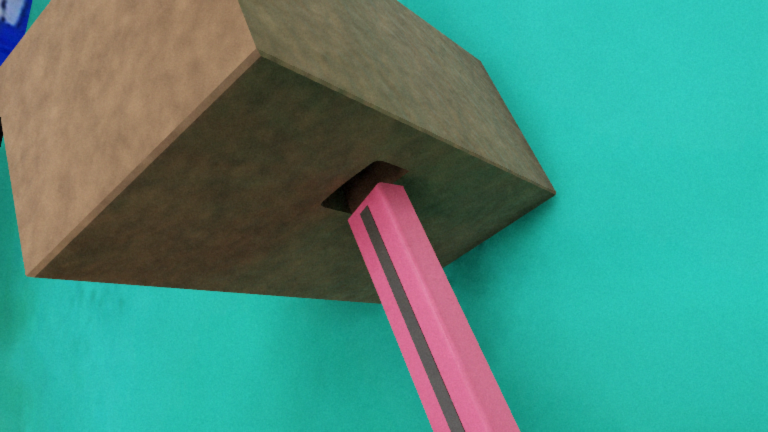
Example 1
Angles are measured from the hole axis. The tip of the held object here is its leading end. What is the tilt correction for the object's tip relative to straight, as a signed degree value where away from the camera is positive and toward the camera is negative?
-8°
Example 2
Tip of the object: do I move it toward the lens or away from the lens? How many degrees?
Toward the lens, 8°
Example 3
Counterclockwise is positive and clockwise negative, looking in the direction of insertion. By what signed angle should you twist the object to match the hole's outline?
-14°
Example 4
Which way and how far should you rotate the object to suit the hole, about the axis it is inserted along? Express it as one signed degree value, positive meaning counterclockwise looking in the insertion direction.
-14°
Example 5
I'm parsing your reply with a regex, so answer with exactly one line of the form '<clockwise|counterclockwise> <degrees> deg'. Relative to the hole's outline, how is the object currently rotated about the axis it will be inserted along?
counterclockwise 14 deg
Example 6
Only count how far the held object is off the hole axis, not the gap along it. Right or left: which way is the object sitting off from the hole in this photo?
right
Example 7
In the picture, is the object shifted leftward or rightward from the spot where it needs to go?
It's shifted rightward.
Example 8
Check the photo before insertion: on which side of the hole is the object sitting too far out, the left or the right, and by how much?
The right, 0.6 mm
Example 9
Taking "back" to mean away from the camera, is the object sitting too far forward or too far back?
too far back
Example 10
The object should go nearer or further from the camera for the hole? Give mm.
Nearer, 1.6 mm.
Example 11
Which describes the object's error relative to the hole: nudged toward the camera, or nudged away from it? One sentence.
It's nudged away from the camera.
